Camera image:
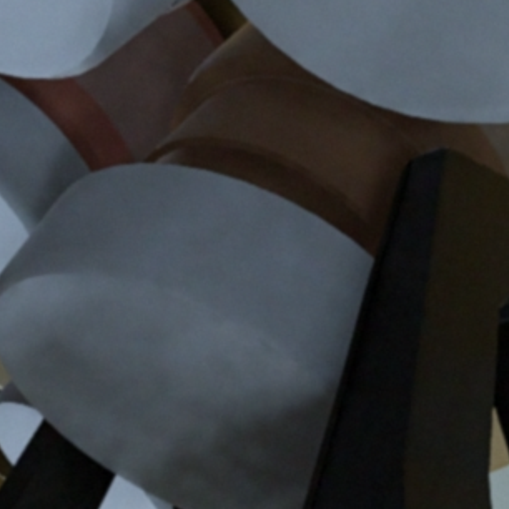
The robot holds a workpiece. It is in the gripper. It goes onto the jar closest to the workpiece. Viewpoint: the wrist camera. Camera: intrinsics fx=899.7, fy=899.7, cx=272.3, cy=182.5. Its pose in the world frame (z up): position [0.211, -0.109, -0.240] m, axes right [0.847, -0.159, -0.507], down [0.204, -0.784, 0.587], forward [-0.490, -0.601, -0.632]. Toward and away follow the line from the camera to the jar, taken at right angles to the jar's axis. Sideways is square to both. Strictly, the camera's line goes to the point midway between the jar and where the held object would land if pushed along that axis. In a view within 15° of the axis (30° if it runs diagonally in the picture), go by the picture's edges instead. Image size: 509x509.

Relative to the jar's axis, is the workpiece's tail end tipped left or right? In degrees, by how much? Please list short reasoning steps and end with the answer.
Leading end at [237, 316]
10 mm back along its center line: [198, 390]
If it were straight, that would be at [186, 382]
The difference has a component of 14.8 px right
At about 9.68 px/mm, that's 14.8 / 9.68 = 1.5 mm
Its tail end leans asin(1.5 / 10) = 9° that way, so its leading end points left
Answer: 9° right
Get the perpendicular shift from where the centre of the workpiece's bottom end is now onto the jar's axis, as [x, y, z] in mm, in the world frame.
[-0.8, -2.0, 0.0]
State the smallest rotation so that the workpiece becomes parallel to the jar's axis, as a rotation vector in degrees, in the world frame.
[-5, -7, 0]
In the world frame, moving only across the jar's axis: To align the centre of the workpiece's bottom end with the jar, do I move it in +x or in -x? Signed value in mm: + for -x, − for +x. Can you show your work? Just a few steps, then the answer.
Move right ≈ 0.4 mm, along [0.82, -0.57, 0.00]
Move away from the camera ≈ 2.1 mm, along [-0.57, -0.82, 0.00]
x: 0.4 × 0.82 + 2.1 × -0.57 = -0.9 mm
Answer: 0.9
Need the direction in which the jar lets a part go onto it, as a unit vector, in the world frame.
[0.00, 0.00, -1.00]
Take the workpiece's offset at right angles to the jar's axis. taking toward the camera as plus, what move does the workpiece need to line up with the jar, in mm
-2.1 mm
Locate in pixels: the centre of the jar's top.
[269, 281]
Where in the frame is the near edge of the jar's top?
[341, 189]
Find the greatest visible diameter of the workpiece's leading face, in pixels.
427
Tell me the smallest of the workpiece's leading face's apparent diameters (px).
227
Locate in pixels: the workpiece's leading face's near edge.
[320, 209]
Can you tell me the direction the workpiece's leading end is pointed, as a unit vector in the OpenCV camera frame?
[0.38, -0.67, 0.64]
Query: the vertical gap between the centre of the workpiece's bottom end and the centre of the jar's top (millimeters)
7.7
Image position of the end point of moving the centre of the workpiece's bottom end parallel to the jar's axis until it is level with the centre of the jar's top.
[272, 271]
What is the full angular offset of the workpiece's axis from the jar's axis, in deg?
9
